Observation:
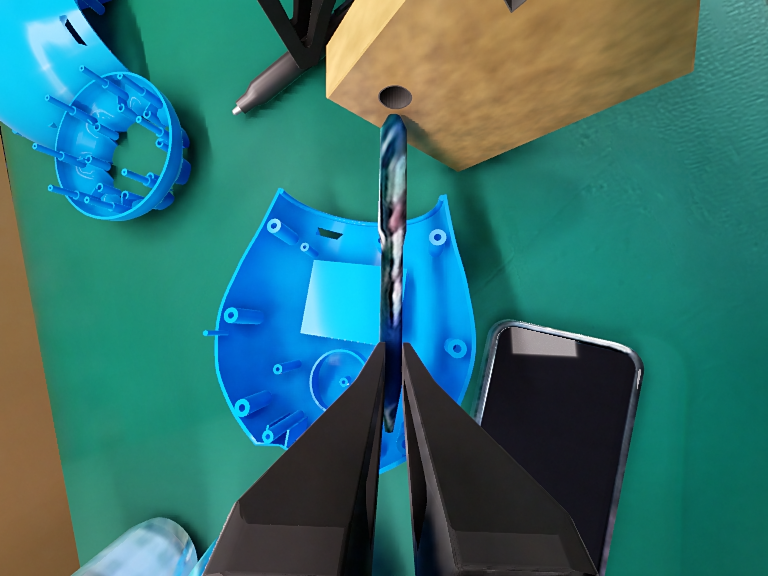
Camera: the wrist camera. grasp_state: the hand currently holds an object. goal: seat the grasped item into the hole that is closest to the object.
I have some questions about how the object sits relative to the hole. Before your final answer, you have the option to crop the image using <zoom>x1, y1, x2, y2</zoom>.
<zoom>300, 30, 470, 200</zoom>
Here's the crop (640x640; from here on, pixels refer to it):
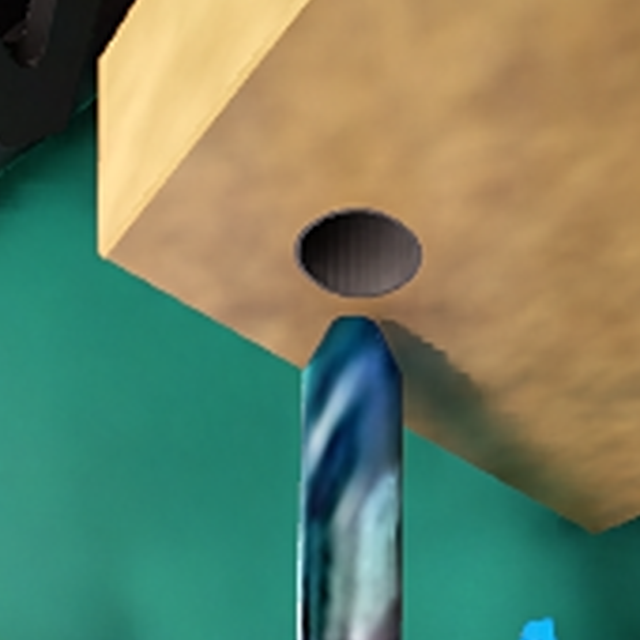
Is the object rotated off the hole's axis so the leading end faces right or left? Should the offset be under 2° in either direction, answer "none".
none
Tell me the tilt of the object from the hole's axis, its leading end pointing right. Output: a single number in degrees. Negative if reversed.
1
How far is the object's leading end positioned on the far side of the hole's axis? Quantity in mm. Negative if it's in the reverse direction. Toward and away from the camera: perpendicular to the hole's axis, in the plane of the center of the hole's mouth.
8
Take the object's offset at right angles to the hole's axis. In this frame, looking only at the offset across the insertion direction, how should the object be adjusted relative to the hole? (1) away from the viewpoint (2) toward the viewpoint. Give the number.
2
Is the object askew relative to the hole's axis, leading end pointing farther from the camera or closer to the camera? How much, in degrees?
Closer, 3°
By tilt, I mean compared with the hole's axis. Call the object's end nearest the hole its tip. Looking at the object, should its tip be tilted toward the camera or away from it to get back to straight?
away
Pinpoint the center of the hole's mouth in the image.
x=358, y=256
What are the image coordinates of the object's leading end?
x=354, y=327
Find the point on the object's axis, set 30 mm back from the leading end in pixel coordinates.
x=350, y=582
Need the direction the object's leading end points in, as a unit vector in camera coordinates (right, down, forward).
[0.01, -1.00, -0.04]
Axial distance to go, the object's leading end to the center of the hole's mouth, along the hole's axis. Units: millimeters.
2 mm
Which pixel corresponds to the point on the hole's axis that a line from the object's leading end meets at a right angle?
x=358, y=272
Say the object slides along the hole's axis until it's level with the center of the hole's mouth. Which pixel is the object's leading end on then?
x=354, y=311
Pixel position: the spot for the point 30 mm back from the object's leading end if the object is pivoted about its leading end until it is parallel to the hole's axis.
x=355, y=576
